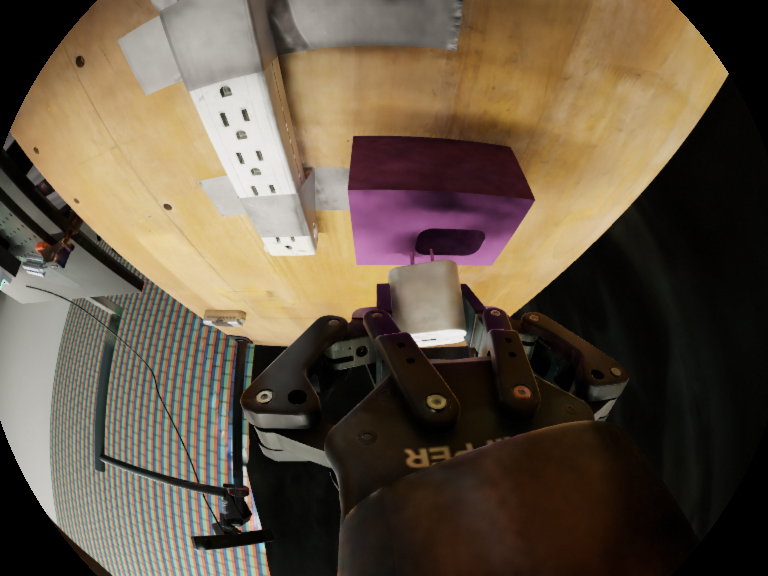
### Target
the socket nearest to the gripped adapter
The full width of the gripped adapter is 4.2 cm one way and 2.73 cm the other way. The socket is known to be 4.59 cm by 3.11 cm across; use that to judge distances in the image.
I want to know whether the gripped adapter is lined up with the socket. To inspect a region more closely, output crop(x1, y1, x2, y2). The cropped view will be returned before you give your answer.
crop(320, 180, 520, 380)
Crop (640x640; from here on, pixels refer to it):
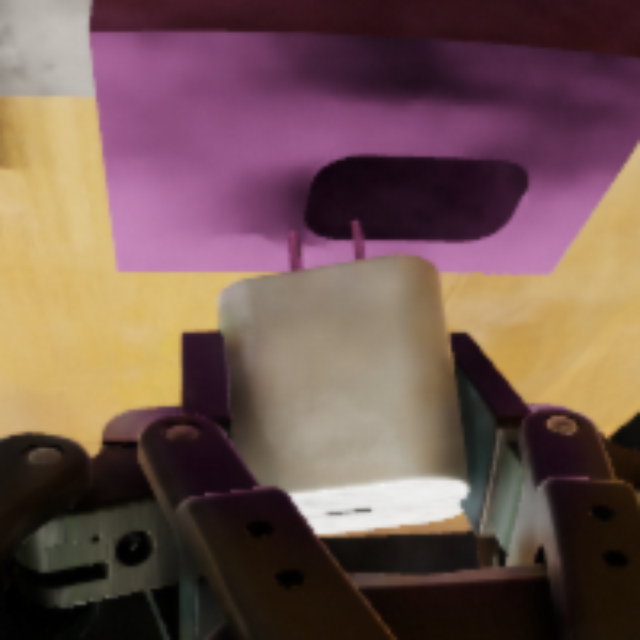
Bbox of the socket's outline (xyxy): [305, 155, 529, 242]
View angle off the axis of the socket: 56.8 deg
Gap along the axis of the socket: 8.2 mm
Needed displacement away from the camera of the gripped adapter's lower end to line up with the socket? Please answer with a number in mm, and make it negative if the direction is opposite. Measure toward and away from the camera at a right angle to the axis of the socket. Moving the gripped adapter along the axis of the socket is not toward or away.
6.4
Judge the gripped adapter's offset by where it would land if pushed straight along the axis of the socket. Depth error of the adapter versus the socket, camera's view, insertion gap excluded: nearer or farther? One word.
nearer
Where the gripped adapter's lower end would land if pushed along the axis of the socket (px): (321,196)
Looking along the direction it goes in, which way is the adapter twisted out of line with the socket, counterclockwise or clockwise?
It's twisted 18.9° counterclockwise out of line.
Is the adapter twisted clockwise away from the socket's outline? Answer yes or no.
No
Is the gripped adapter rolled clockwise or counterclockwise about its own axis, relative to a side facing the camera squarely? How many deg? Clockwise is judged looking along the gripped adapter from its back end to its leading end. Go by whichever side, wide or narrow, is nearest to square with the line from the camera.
8.0 deg counterclockwise
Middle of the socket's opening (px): (416,201)
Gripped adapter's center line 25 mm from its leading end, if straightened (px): (335,343)
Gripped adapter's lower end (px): (325,230)
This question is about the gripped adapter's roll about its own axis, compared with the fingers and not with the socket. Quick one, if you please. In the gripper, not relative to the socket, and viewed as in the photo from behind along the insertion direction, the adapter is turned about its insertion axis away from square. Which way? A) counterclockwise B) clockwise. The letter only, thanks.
A
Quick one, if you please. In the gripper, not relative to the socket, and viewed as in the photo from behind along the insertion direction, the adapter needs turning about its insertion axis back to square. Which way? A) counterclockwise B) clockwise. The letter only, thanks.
B
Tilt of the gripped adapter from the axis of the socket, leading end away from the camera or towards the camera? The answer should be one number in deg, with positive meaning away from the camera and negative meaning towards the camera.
1.4
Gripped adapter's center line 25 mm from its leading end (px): (335,342)
